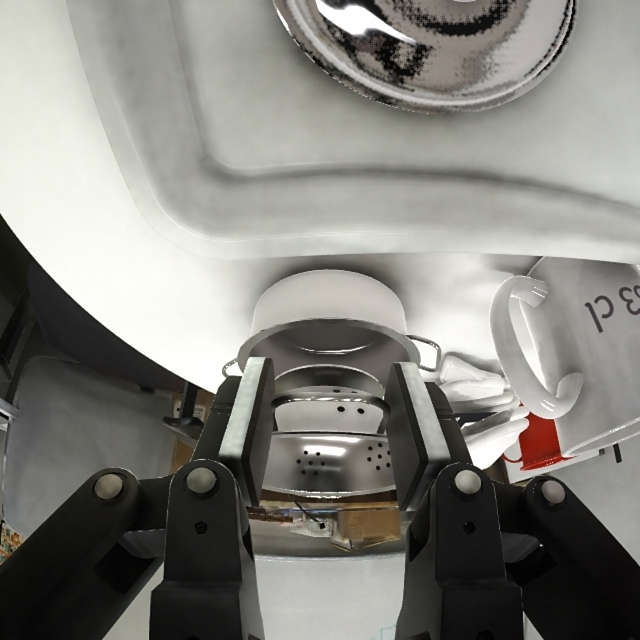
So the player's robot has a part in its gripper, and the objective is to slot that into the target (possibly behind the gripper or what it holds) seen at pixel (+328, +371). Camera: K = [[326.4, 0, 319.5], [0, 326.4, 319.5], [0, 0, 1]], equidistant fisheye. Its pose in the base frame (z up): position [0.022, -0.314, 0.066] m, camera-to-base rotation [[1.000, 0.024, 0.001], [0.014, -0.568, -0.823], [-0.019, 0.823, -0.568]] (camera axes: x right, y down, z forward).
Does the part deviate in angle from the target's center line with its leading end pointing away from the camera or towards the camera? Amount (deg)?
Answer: 7 degrees away

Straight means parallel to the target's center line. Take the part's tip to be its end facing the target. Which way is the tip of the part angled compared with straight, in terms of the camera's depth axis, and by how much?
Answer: Away from the camera, 7°

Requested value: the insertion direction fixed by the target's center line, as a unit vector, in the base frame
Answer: [0.00, 0.00, -1.00]

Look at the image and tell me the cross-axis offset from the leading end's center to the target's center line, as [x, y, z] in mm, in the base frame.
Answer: [1.6, -10.4, 0.0]

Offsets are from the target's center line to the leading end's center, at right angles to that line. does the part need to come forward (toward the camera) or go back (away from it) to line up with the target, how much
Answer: back, 10.5 mm

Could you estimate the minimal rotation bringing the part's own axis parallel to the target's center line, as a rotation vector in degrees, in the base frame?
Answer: [7, 0, 0]

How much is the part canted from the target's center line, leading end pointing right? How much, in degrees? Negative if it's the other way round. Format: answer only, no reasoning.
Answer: 0

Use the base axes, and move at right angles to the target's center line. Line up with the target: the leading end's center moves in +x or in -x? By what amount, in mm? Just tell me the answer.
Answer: 1.6 mm +x

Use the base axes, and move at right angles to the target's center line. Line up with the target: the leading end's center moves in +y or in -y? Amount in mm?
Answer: 10.4 mm -y
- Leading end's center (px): (326, 395)
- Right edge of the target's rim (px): (409, 370)
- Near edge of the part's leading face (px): (326, 364)
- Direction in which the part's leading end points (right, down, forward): [0.02, -0.74, 0.67]
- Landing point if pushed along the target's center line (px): (326, 362)
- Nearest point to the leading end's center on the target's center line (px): (328, 403)
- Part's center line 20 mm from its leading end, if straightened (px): (325, 434)
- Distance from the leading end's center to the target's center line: 10.5 mm
